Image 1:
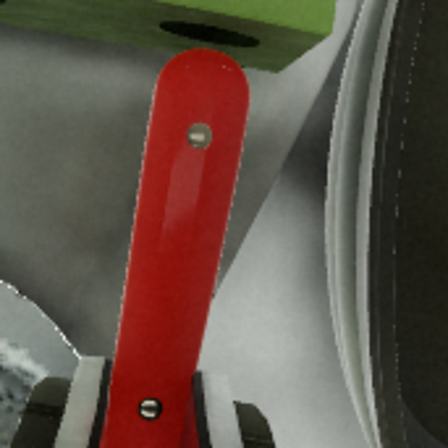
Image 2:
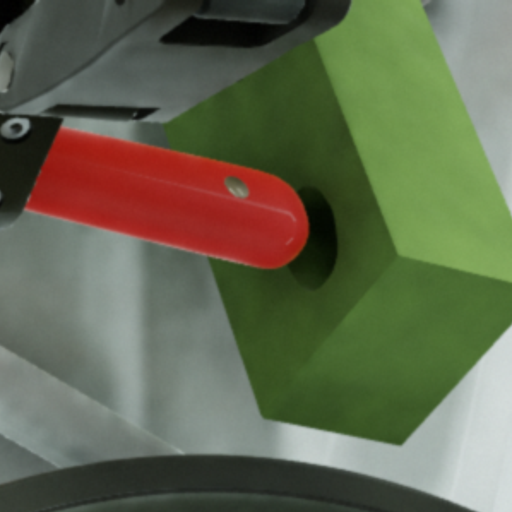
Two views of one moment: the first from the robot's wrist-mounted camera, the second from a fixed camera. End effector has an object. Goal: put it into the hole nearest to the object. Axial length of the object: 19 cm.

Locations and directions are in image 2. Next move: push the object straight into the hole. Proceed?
No. Shift the object 0.001 m toward the bottom of the picture and 0.001 m further from the camera. Then guide it straight in.
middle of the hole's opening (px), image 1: (209, 34)
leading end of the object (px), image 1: (210, 49)
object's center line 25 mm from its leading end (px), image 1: (187, 184)
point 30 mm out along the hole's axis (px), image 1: (181, 192)
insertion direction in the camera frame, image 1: [0.18, -0.98, 0.02]
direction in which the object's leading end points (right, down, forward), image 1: [0.17, -0.98, 0.02]
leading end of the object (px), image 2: (300, 228)
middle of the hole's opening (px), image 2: (309, 238)
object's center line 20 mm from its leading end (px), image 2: (200, 204)
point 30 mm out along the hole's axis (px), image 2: (159, 201)
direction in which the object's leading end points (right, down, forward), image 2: [0.84, 0.17, 0.51]
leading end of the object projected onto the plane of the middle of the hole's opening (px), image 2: (316, 232)
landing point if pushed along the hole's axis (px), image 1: (213, 32)
